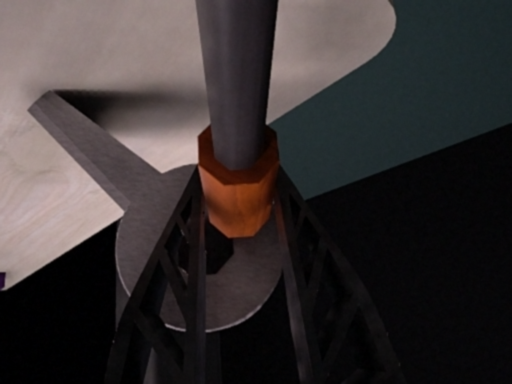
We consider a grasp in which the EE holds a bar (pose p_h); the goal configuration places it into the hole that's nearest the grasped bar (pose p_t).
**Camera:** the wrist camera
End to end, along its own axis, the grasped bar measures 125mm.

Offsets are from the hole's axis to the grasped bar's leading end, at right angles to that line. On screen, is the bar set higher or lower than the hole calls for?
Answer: higher

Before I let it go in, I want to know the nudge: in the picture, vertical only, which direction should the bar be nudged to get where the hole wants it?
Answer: Down

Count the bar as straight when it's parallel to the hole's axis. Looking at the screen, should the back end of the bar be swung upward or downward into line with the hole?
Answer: downward

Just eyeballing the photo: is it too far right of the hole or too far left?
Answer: It's too far right.
